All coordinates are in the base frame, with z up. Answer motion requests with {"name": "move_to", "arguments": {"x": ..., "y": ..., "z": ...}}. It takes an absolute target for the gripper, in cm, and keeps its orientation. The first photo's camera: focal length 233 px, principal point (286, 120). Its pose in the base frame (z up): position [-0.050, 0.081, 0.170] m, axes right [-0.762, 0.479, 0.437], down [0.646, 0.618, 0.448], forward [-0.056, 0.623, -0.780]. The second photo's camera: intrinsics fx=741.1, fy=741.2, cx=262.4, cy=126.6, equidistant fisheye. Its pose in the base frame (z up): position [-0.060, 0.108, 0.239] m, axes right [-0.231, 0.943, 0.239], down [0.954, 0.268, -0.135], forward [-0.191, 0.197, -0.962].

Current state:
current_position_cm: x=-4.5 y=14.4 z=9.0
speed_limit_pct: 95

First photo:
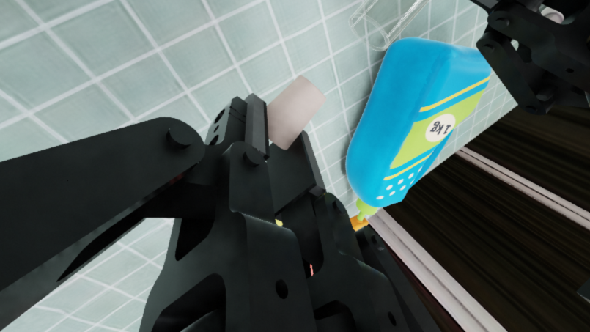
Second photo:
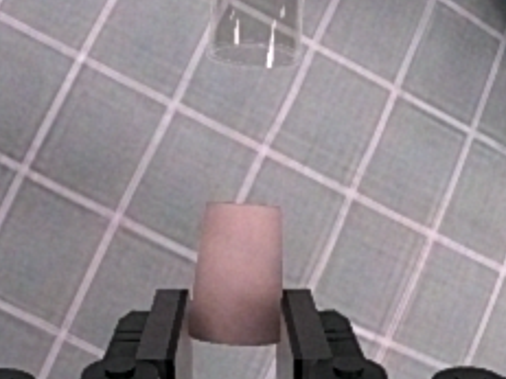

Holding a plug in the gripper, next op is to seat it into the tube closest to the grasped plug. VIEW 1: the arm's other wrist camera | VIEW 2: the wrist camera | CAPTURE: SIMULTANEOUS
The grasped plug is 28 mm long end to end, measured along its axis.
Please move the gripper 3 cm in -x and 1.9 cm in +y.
{"name": "move_to", "arguments": {"x": -7.5, "y": 16.3, "z": 9.0}}
